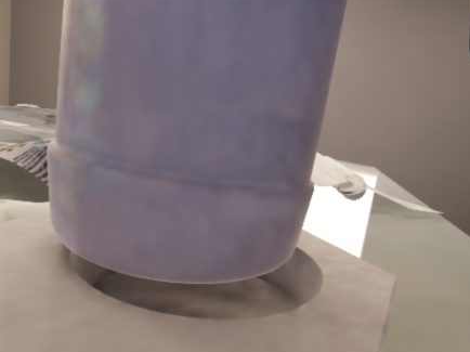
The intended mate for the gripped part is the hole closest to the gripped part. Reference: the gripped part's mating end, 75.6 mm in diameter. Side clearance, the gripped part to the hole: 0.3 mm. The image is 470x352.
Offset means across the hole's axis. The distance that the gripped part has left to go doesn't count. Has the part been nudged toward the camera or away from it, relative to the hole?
Away from it

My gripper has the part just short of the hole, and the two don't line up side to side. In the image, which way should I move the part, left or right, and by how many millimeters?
Right, 8 mm
